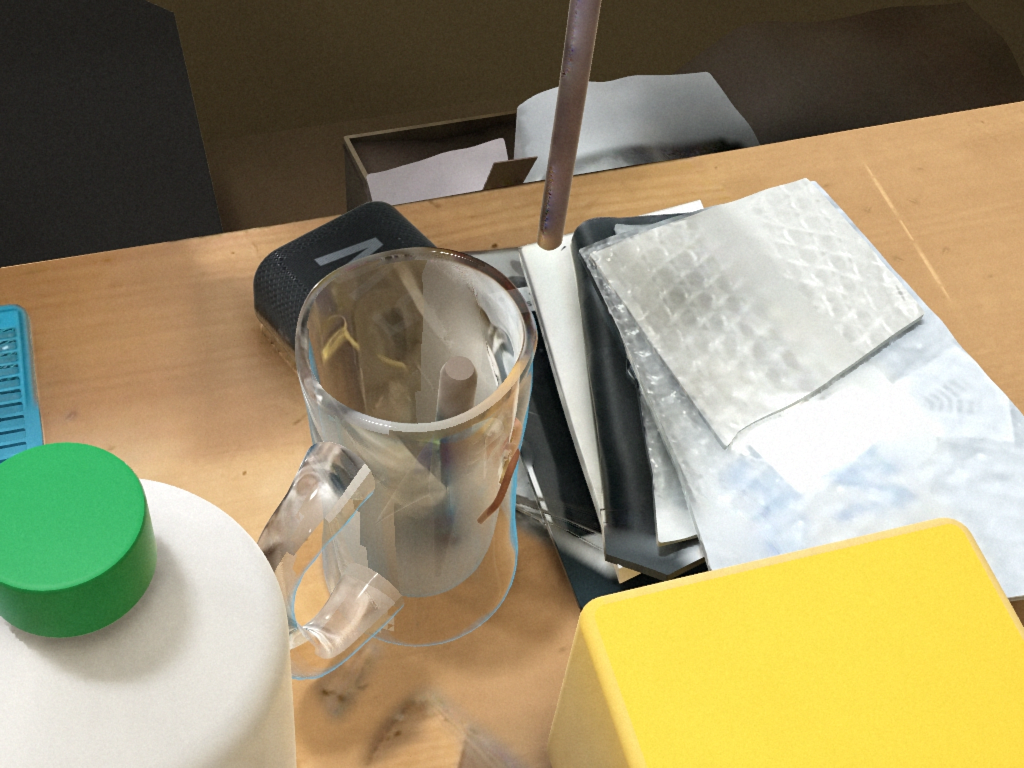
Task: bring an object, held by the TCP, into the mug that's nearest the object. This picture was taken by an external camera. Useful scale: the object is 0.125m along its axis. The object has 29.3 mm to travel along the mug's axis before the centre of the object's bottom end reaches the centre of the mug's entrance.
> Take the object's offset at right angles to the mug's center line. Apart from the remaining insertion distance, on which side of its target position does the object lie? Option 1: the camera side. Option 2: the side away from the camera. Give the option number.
2
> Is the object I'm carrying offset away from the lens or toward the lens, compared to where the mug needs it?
It's offset away from the lens.
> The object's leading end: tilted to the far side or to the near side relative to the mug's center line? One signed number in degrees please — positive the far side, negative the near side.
1
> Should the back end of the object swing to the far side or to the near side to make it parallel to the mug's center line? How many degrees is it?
far side, 1°
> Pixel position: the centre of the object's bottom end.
(548, 243)
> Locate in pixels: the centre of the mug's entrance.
(415, 334)
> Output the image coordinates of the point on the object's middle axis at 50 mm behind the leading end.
(568, 110)
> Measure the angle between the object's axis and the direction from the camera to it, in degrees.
42°
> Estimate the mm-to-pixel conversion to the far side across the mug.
2.7
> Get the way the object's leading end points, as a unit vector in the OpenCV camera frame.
[-0.07, 0.58, 0.81]
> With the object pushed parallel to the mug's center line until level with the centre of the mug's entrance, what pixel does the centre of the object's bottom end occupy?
(539, 309)
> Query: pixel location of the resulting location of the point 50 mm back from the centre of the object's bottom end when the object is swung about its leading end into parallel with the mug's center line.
(567, 108)
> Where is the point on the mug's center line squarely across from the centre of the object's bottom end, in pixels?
(416, 268)
